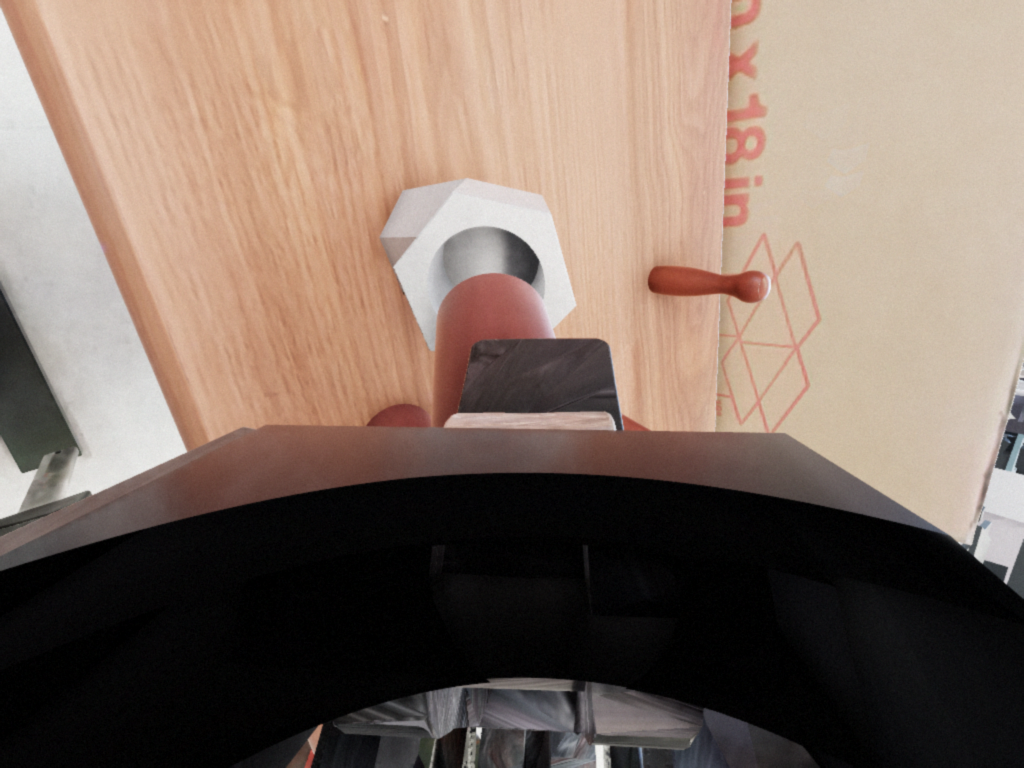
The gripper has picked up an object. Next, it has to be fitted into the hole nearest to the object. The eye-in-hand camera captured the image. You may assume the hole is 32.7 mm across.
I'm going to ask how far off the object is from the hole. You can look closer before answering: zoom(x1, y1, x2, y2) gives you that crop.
zoom(400, 200, 620, 420)
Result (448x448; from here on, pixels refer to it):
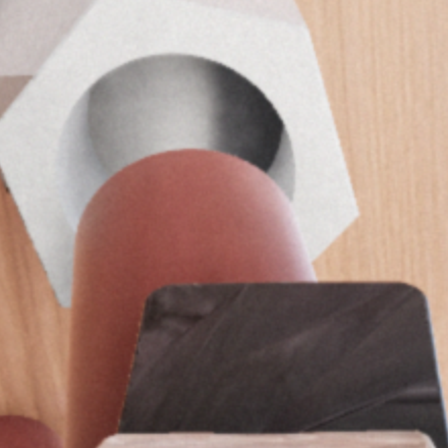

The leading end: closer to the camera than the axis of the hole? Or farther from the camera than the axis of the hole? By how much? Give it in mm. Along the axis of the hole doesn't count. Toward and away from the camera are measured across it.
Farther, 2.9 mm

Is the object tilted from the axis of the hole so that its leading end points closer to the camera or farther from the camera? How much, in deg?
Closer, 9.2°

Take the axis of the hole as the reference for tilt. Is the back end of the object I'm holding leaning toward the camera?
No.
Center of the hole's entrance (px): [175, 177]
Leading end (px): [188, 252]
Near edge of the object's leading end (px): [206, 147]
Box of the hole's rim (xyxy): [56, 53, 295, 289]
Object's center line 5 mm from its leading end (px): [191, 274]
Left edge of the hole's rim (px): [55, 159]
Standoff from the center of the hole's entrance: 20.3 mm
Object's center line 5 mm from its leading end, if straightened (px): [186, 267]
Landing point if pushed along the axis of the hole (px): [193, 201]
